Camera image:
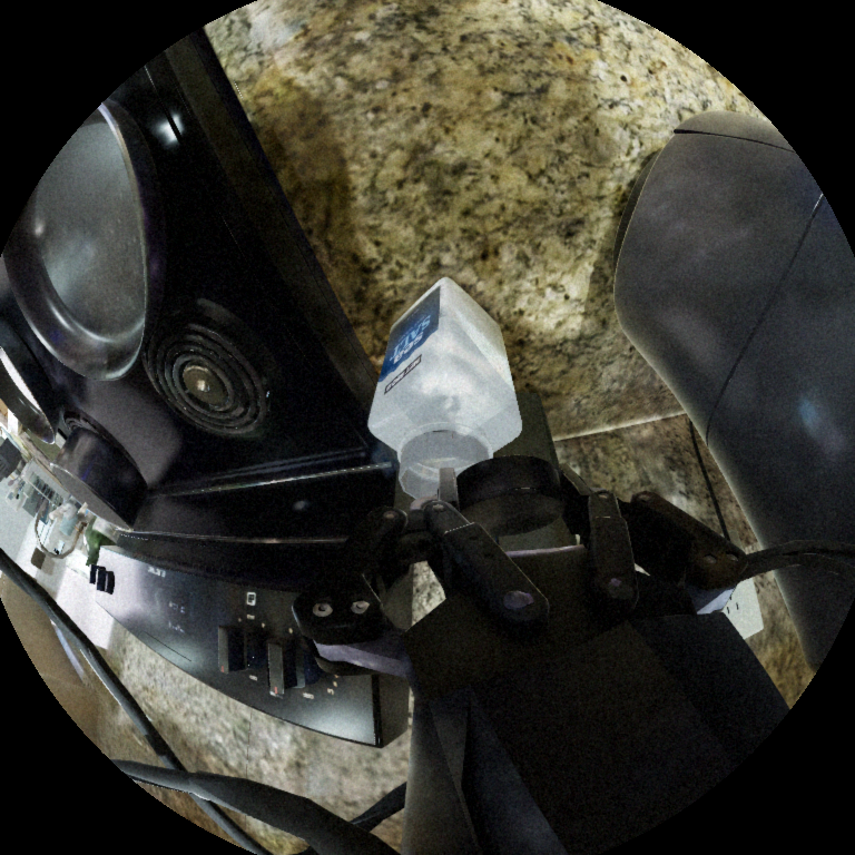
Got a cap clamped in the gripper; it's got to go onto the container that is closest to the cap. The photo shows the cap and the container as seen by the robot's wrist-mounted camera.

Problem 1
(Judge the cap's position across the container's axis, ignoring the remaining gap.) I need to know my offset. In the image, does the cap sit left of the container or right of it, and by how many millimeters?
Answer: Right of it, 32 mm
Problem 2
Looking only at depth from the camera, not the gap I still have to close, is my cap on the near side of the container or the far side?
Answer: It's on the near side.
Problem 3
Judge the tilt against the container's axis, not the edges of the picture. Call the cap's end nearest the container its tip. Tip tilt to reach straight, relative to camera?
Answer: 4° away from the camera.
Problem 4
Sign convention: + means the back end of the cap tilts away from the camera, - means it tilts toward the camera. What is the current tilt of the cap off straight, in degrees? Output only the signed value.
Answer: +4
